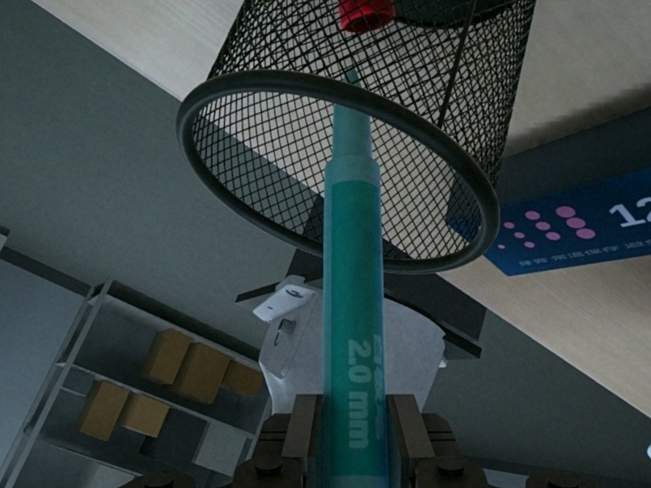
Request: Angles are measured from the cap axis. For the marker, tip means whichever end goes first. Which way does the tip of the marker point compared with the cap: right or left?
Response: Right

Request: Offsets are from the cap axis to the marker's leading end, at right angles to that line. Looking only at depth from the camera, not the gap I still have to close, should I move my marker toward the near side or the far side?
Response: Toward the near side.

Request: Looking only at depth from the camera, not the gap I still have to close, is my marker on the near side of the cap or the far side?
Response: It's on the far side.

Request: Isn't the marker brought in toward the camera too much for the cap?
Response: No

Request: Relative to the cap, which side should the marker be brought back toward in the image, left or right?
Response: Right

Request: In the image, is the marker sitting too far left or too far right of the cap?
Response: Left

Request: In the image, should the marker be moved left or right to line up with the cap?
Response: Right

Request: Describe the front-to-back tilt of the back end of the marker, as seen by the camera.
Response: Leaning toward the camera

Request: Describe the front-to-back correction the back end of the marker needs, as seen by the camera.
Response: Leaning away from the camera

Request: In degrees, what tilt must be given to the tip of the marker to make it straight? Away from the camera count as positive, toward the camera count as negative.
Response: -25.3°
